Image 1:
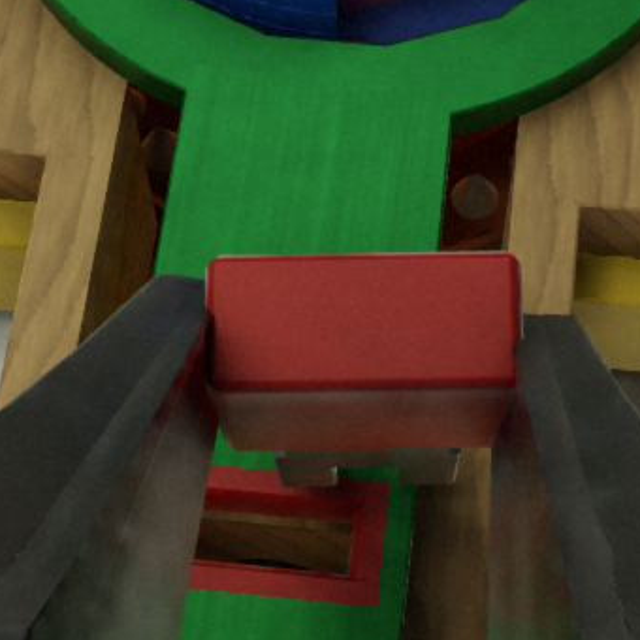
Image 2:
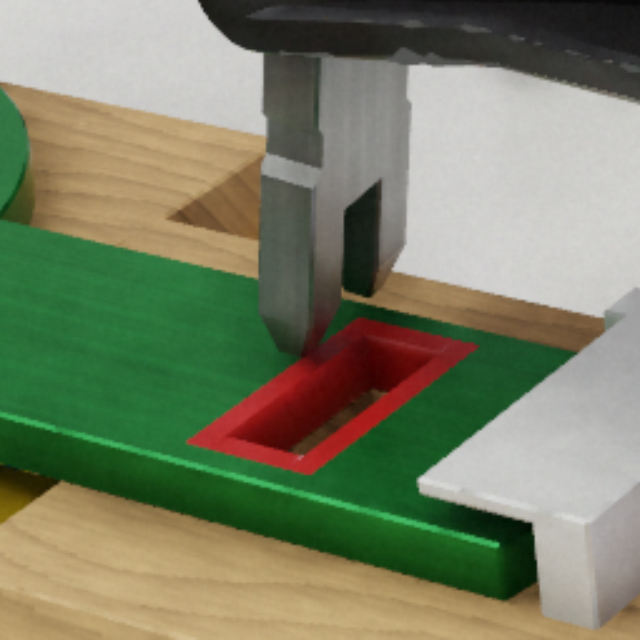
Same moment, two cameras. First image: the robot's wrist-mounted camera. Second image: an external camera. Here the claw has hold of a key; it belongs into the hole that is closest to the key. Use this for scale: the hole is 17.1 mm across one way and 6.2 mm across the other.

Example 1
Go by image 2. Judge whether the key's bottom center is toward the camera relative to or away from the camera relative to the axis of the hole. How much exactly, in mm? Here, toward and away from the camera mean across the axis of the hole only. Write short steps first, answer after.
Image 2: bottom at (331, 319), hole at (335, 393)
Image 1: bottom at (367, 467), hole at (259, 531)
Let g be the gap along the axis, d the offset away from image 2's camera, and s the offset to the right in image 2
s ≈ 0.4 mm
In image 2 it looks 6.0 mm out along the axis: 0.89 g + 0.46 d = 6.0
In image 1 it looks 10.9 mm across the axis (right is positive): 0.92 d + 0.4 s = 10.9
Solving: g = 0.7 mm, d = 11.7 mm
Answer: 11.7 mm away
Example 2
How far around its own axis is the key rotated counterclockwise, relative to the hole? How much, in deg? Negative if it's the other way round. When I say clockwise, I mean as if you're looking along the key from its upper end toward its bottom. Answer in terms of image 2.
7
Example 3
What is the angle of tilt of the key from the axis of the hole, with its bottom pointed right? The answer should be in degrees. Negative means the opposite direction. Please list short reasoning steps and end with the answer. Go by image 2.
Bottom at (331, 319)
20 mm back along its center line: (338, 102)
If it were straight, that would be at (304, 94)
The difference has a component of 32.6 px right
At about 12.75 px/mm, that's 32.6 / 12.75 = 2.6 mm
Its upper end leans asin(2.6 / 20) = 7° that way, so its bottom points left
Answer: -7
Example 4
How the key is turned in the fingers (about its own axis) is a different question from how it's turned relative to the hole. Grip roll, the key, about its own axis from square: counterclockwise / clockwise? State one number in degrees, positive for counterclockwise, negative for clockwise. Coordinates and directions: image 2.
7
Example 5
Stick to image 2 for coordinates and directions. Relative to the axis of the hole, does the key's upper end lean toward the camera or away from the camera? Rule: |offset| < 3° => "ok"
toward
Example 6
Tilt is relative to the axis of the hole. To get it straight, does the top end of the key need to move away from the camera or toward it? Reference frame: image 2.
Away
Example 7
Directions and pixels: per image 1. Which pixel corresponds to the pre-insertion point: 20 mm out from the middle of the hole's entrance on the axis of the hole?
(248, 455)
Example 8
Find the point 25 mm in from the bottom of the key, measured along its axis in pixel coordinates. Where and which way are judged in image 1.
(366, 407)
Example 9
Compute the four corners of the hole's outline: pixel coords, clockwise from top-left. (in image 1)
(171, 488), (357, 507), (350, 575), (160, 556)
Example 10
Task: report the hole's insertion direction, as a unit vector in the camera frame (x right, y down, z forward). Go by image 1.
[0.00, 0.46, 0.89]
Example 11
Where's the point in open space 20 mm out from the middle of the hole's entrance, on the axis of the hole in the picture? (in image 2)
(307, 163)
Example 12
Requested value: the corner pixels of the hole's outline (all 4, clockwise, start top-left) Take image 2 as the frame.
(234, 434), (366, 338), (432, 353), (302, 451)
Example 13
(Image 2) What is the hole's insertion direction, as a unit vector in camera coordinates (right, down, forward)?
[0.09, 0.91, 0.41]
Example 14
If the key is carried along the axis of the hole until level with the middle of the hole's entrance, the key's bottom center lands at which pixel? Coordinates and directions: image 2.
(332, 326)
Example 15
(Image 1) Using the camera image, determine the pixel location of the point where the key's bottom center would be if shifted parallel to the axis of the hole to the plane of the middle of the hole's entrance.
(367, 469)
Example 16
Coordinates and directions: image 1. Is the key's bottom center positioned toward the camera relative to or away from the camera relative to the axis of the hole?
away
